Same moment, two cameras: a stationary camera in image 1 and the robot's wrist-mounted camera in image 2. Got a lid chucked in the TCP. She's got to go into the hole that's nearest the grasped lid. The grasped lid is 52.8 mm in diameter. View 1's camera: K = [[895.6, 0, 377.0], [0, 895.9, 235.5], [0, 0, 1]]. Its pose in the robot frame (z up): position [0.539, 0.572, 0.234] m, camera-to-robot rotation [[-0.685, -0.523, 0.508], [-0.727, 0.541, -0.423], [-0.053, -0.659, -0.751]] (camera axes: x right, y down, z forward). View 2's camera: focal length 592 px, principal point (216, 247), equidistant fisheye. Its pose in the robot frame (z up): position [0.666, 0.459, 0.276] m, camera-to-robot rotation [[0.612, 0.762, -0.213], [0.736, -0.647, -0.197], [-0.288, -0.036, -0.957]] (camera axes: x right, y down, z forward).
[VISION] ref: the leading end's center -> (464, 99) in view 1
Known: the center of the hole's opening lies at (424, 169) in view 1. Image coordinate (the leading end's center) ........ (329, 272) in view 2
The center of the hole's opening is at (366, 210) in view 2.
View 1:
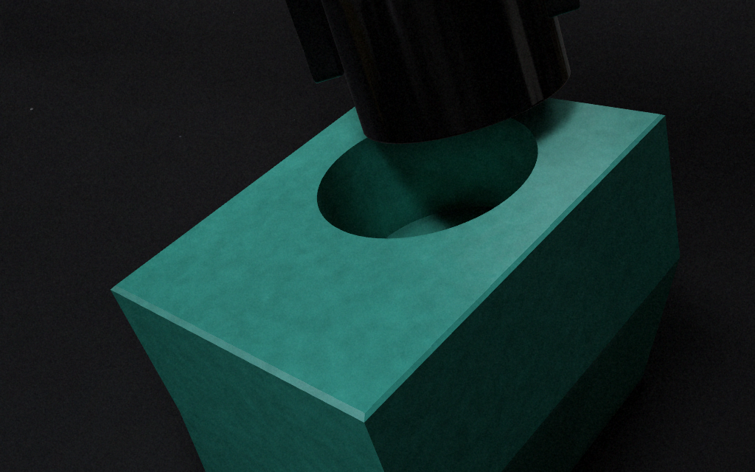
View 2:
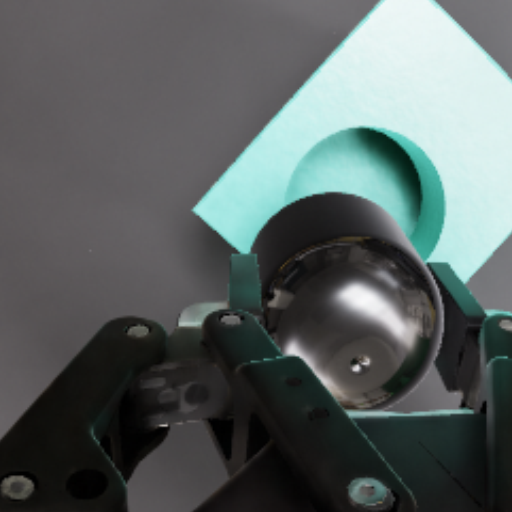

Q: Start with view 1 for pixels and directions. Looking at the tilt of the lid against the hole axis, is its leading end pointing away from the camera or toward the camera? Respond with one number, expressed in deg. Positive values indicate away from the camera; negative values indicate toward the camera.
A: -10

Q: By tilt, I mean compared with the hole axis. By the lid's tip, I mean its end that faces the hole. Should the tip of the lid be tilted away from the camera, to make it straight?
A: Yes
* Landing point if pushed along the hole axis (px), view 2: (327, 267)

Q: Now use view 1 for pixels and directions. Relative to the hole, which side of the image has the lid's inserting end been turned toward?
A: Right

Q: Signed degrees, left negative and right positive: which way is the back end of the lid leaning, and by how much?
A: -2°

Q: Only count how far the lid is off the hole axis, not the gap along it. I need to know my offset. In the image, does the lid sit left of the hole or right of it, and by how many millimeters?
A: Right of it, 13.6 mm
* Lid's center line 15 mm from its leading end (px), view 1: (448, 41)
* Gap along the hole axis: 5.9 mm
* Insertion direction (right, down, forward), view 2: [0.08, -0.21, 0.98]

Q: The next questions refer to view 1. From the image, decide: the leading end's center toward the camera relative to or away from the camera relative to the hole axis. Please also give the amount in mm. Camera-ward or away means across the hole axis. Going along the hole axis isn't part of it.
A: 17.9 mm away

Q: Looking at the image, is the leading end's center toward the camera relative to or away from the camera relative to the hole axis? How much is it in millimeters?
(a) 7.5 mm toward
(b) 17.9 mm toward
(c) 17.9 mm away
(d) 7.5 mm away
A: c
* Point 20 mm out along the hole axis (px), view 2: (378, 220)
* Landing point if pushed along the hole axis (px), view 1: (469, 119)

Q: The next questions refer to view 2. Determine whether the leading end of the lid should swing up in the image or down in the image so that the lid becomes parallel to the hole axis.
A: Down

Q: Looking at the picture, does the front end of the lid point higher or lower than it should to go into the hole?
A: higher
